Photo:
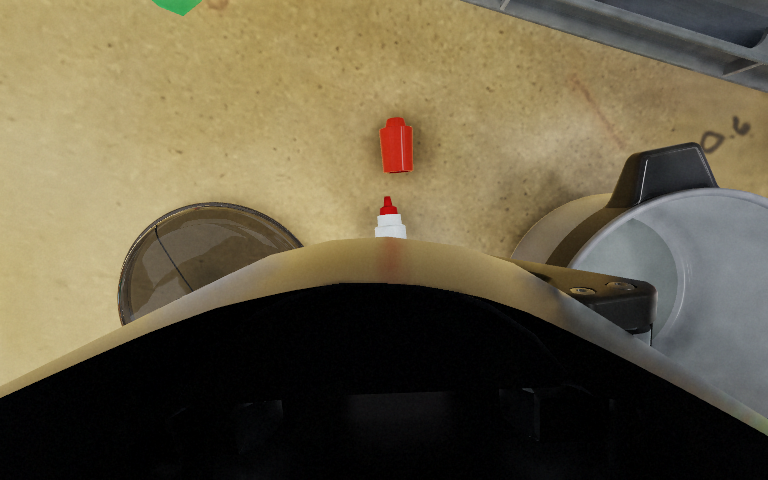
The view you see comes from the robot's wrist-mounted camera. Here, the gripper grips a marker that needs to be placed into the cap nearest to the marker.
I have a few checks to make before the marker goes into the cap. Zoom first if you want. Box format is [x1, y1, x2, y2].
[330, 140, 440, 250]
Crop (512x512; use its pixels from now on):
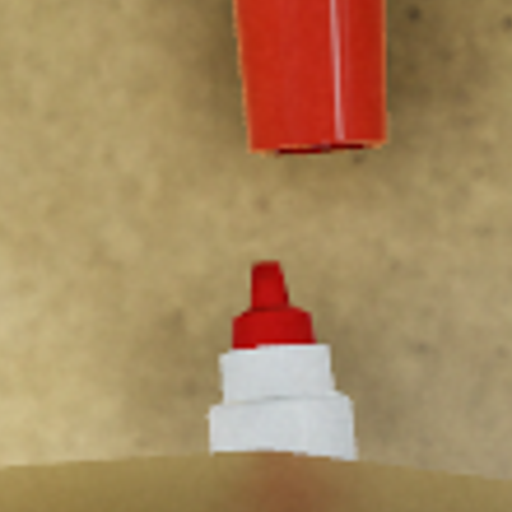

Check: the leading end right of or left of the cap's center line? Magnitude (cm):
0.69 cm left

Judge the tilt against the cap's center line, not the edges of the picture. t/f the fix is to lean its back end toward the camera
false

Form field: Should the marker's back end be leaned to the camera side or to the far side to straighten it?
The back end should be leaned 8° to the far side.

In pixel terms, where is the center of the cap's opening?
(318, 149)

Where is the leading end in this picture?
(266, 263)

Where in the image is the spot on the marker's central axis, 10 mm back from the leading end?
(274, 350)

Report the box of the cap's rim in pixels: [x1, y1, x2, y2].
[261, 143, 374, 154]

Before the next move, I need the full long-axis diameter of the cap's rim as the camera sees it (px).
113

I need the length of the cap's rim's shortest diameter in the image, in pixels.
7

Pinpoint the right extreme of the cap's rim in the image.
(374, 145)

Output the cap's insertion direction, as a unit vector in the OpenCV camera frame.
[-0.07, -0.99, -0.15]

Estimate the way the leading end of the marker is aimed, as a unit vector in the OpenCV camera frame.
[-0.09, -1.00, 0.00]

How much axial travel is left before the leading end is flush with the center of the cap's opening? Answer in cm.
1.28 cm

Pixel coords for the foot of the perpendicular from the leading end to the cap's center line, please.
(324, 258)
